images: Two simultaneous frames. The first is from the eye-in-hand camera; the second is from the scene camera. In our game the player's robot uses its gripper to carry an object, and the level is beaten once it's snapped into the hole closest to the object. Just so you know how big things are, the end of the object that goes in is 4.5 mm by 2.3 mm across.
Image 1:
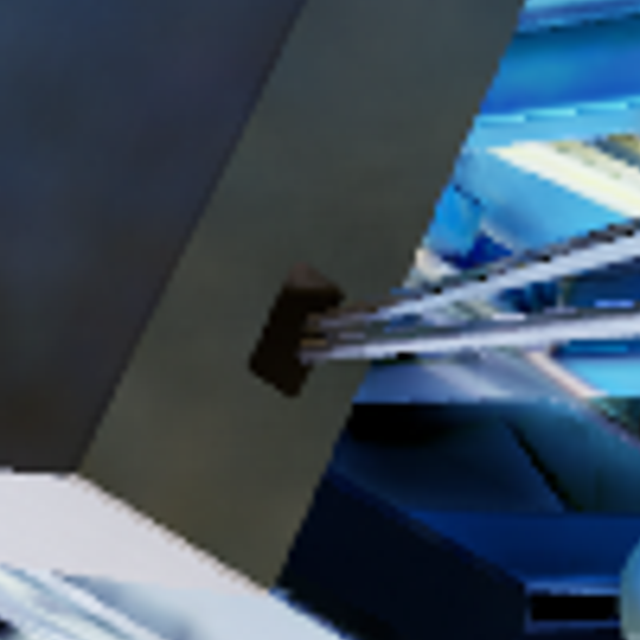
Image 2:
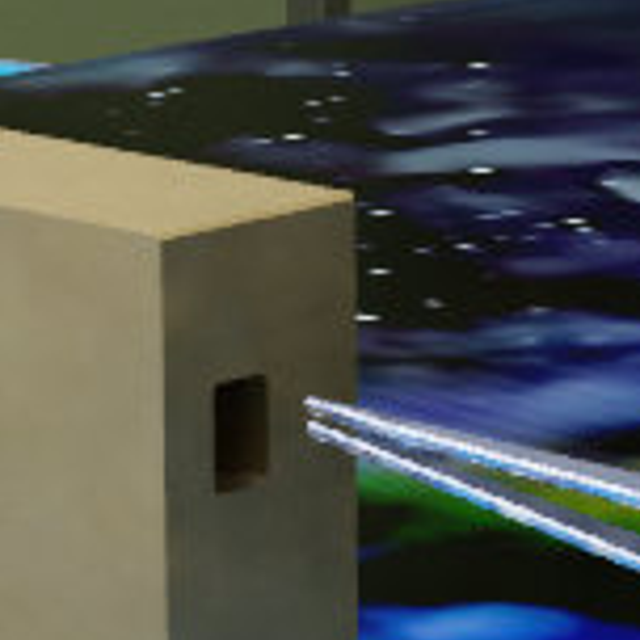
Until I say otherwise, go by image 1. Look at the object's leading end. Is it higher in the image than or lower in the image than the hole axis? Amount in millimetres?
0.5 mm lower
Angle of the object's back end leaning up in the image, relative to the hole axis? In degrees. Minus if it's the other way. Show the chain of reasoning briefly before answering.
Leading end at x=306, y=338
20 mm back along its center line: x=553, y=292
If it were straight, that would be at x=564, y=350
The difference has a component of 57.9 px up in the image
At about 21.34 px/mm, that's 57.9 / 21.34 = 2.7 mm
Its back end leans asin(2.7 / 20) = 8° that way, so its leading end points down in the image
Final answer: 8
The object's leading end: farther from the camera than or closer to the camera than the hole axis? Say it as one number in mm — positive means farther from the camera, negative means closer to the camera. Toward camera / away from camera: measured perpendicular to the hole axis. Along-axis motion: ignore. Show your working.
Image 1: leading end at x=306, y=338, hole at x=296, y=329
Image 2: leading end at x=310, y=416, hole at x=240, y=434
Let g be the gap along the axis, d the offset away from image 1's camera, and s the offset downward in image 1
s ≈ 0.5 mm
In image 1 it looks 0.6 mm out along the axis: 0.63 g + 0.77 d = 0.6
In image 2 it looks 3.5 mm out along the axis: 0.71 g - 0.51 d - 0.48 s = 3.5
Solving: g = 3.7 mm, d = -2.2 mm
Final answer: -2.2
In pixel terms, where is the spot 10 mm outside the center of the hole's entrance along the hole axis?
x=416, y=334
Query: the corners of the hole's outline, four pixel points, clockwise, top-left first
x=296, y=256, x=345, y=291, x=296, y=402, x=244, y=368
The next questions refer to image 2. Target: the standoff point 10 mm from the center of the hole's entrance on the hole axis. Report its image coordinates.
x=369, y=464
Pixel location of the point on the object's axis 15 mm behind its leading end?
x=525, y=484
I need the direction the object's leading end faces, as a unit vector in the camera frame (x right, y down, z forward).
[-0.69, -0.28, 0.67]
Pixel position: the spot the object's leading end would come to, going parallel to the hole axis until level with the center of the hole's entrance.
x=264, y=405
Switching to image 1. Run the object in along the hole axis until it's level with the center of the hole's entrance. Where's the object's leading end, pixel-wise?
x=263, y=336
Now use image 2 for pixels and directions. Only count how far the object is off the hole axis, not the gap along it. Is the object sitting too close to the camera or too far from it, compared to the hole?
Too far
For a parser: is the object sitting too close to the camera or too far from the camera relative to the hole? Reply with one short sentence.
It is too far from the camera.
